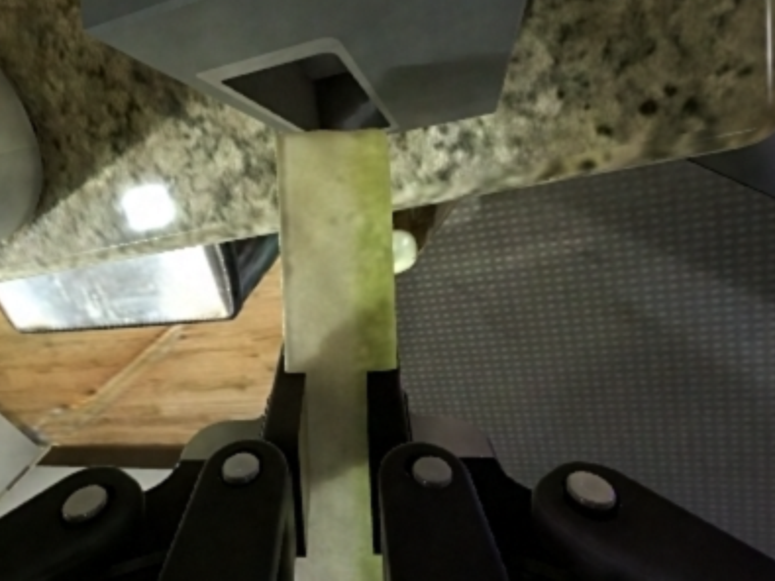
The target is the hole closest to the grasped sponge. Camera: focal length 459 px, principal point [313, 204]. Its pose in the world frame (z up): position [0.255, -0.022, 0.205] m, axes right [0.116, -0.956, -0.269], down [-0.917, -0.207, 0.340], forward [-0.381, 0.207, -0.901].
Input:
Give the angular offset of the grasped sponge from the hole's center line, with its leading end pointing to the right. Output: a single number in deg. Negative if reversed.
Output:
5.5

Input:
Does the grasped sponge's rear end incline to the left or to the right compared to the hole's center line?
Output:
Left

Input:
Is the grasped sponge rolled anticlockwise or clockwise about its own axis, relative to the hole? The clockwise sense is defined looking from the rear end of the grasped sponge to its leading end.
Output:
Clockwise

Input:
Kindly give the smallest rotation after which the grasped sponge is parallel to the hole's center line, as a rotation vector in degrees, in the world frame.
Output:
[1, 4, 6]

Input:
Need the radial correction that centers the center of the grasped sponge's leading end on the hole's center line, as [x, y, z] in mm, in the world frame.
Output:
[-0.7, 0.0, -1.5]

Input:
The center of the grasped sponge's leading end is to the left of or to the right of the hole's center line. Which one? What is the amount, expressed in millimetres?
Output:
Left, 0.2 mm

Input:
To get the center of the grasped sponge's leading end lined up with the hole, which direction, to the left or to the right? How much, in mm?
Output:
Right, 0.2 mm

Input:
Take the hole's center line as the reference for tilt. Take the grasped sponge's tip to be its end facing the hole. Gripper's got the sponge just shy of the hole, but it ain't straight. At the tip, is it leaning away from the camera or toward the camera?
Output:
Toward

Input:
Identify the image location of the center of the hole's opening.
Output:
[326, 109]

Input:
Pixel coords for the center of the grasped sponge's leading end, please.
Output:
[331, 146]

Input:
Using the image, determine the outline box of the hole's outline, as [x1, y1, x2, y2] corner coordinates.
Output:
[218, 49, 392, 141]

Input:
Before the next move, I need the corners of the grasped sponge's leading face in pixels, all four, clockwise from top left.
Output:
[273, 129], [387, 122], [363, 156], [299, 159]

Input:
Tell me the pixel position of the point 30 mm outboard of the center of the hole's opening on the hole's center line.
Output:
[342, 219]

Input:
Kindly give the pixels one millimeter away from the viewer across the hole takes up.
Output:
1.1

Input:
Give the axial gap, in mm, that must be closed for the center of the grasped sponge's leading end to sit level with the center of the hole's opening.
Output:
10.6 mm

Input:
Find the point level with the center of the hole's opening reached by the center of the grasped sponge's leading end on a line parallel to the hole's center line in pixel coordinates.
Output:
[325, 107]

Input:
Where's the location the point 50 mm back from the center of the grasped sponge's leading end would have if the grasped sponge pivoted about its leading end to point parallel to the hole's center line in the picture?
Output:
[358, 338]
